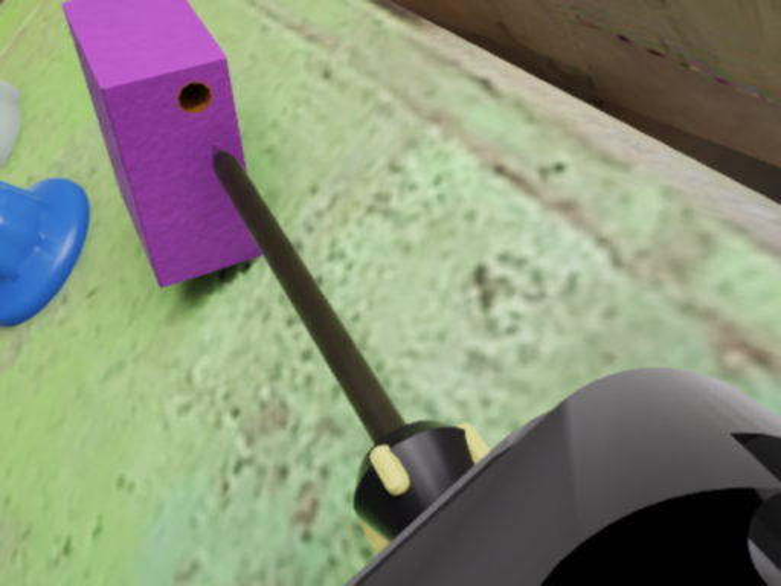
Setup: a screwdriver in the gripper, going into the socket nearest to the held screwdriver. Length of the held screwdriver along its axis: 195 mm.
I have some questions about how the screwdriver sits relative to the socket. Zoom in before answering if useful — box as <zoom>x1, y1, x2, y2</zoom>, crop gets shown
<zoom>100, 50, 300, 250</zoom>
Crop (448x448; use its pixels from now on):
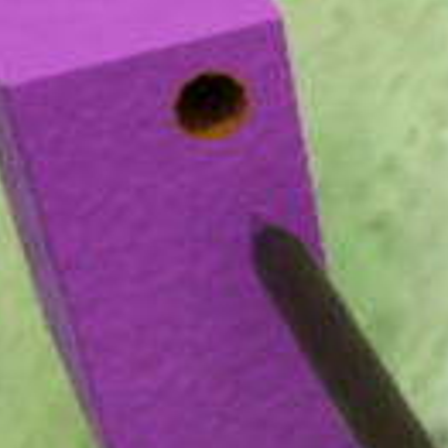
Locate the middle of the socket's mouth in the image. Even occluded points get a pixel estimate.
(211, 106)
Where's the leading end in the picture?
(250, 209)
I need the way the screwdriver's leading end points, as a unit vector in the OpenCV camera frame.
[-0.44, -0.60, 0.67]
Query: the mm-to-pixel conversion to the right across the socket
10.0
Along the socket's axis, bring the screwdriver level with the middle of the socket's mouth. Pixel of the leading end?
(230, 175)
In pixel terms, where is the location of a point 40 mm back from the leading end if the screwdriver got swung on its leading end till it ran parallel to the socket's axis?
(386, 440)
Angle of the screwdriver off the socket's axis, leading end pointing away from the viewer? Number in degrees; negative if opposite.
+1
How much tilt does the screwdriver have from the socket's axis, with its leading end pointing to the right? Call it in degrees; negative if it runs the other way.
-1
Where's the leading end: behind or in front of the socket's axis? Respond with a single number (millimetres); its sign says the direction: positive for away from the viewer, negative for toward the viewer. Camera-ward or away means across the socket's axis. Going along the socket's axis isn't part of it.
+8
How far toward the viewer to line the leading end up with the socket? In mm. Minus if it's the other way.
+8
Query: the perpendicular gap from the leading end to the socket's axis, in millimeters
8 mm
